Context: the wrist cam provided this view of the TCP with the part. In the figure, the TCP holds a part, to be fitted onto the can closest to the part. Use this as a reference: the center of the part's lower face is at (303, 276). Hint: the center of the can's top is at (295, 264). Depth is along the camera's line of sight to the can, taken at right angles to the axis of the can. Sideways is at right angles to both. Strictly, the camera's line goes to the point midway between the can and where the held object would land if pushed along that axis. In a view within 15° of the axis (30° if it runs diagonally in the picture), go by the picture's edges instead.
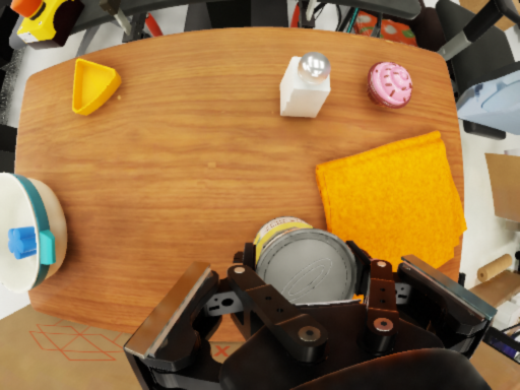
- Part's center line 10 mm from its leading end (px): (306, 280)
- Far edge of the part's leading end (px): (325, 312)
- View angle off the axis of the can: 19.5°
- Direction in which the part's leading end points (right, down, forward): [-0.01, 0.05, 1.00]
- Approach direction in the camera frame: [-0.03, -0.01, 1.00]
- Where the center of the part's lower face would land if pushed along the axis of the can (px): (295, 263)
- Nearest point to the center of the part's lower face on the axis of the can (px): (302, 277)
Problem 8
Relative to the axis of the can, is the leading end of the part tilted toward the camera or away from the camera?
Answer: Away
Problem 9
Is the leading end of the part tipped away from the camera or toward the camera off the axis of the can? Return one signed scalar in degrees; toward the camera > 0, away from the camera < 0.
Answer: -4.1
